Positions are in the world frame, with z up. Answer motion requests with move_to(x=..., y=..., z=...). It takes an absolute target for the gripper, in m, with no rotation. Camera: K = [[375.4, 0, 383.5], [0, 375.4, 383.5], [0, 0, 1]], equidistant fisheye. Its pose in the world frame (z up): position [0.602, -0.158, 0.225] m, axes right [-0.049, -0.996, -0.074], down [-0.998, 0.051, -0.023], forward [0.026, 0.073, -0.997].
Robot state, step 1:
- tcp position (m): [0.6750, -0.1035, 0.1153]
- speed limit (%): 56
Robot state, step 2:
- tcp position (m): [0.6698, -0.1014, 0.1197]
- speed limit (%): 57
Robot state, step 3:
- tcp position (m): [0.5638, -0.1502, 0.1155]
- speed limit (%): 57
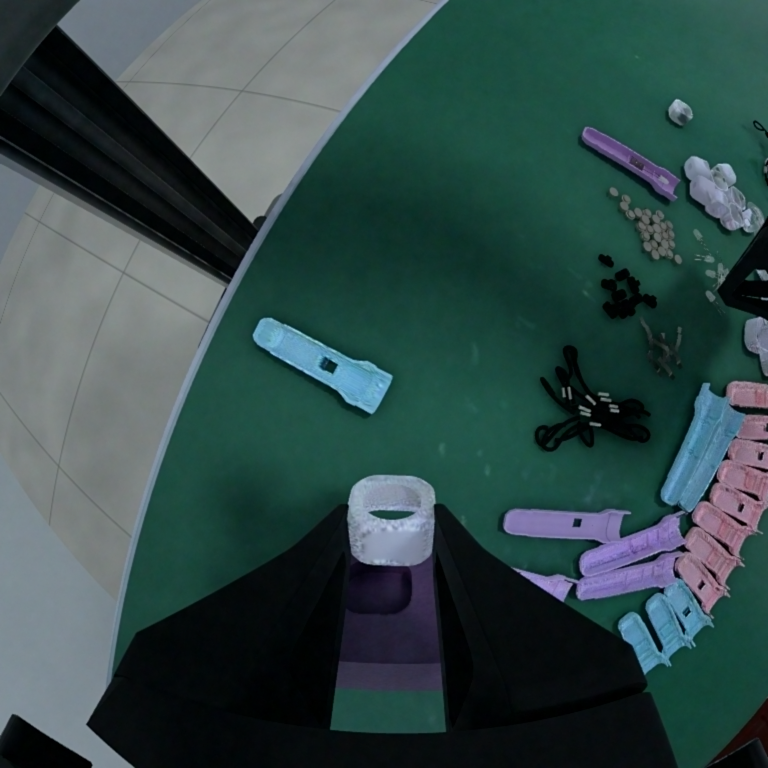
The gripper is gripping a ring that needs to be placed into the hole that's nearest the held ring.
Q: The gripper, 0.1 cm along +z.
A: move_to(x=0.5638, y=-0.1502, z=0.1165)
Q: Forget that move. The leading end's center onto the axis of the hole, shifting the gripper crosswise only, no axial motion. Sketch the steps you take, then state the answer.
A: Now at [0.5638, -0.1502, 0.1155]
Move by [0.0039, 0.0092, -0.0084]
x: 0.5638 + 0.0039 = 0.5677
y: -0.1502 + 0.0092 = -0.1410
z: 0.1155 - 0.0084 = 0.1071
Final answer: move_to(x=0.5677, y=-0.1410, z=0.1071)
